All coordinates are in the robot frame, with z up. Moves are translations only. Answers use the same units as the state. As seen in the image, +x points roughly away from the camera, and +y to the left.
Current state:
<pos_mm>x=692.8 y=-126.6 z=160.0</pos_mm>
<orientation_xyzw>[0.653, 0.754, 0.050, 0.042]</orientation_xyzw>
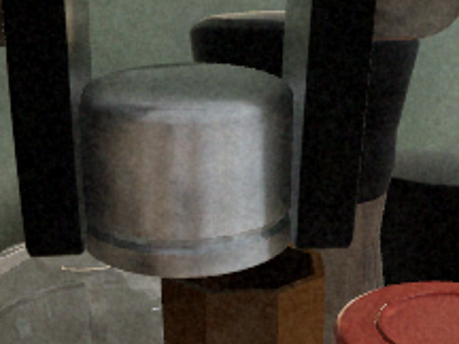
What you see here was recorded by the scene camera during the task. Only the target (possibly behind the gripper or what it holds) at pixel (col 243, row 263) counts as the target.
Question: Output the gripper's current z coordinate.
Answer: 160.0
